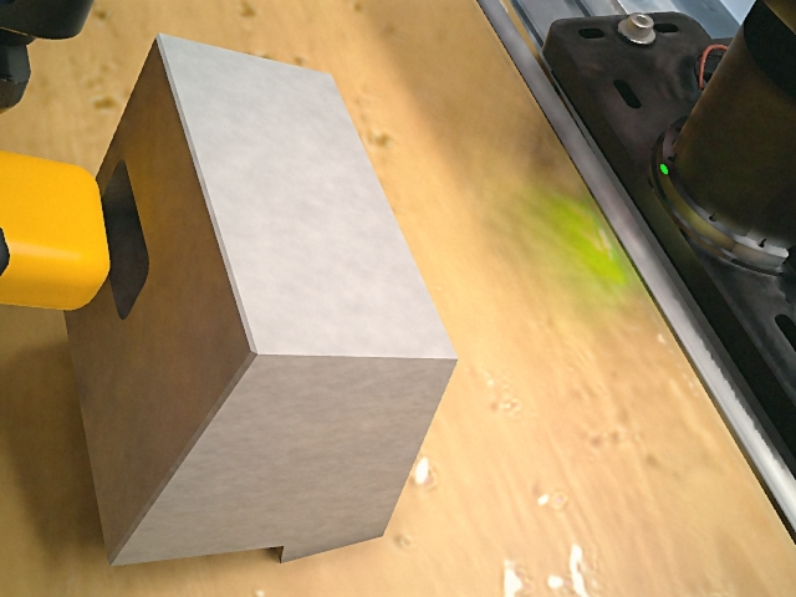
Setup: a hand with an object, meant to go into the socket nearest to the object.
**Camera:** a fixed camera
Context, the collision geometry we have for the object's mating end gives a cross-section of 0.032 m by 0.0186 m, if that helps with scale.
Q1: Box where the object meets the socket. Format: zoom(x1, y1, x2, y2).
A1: zoom(0, 130, 310, 440)
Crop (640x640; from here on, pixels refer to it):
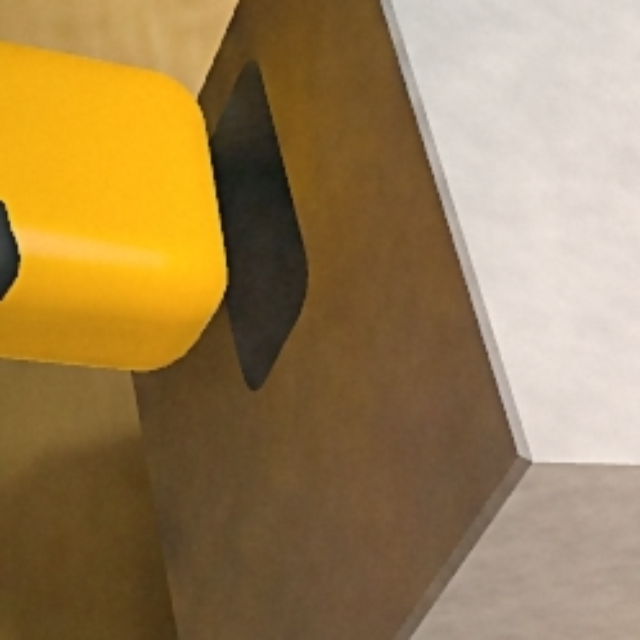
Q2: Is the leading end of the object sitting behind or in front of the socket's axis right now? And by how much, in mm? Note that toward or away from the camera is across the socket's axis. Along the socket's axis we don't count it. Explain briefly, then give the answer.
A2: Leading end at [201, 227], socket at [251, 224]
Gap along the axis ≈ 5.2 mm
Pushed straight in, it lands at [251, 231]
Its miss has a component of 1.2 px toward the viewer
Scale that way ≈ 3.39 px/mm
Offset = 1.2 / 3.39 = 0.4 mm
Answer: in front, 0.4 mm
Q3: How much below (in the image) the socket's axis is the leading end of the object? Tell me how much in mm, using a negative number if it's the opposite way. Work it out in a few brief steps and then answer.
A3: Leading end at [201, 227], socket at [251, 224]
Gap along the axis ≈ 5.2 mm
Pushed straight in, it lands at [251, 231]
Its miss has a component of 7.7 px toward the bottom of the picture
Scale that way ≈ 9.72 px/mm
Offset = 7.7 / 9.72 = 0.8 mm
Answer: 0.8
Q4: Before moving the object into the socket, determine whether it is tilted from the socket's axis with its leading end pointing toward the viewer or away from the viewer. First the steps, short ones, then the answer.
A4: If it were straight, the object would be seen about 72° from end-on
It's seen about 70° from end-on
Its rear end leans 72 - 70 = 2° toward the viewer, so its leading end points away from the viewer
Answer: away
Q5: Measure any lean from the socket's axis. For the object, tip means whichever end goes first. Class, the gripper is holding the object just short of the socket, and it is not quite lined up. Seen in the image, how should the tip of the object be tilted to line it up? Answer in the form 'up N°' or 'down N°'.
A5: up 3°
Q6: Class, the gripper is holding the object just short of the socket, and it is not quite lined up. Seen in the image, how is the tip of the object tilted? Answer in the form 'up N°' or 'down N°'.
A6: down 3°
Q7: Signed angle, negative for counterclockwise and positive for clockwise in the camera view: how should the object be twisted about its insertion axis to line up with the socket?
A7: -4°
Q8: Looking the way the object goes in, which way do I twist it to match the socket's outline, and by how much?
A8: Counterclockwise, 4°
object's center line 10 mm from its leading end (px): [101, 212]
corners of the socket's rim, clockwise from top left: [253, 41], [314, 287], [249, 411], [197, 170]
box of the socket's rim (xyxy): [197, 41, 314, 411]
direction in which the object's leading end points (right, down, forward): [0.78, 0.11, 0.62]
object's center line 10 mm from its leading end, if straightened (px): [99, 217]
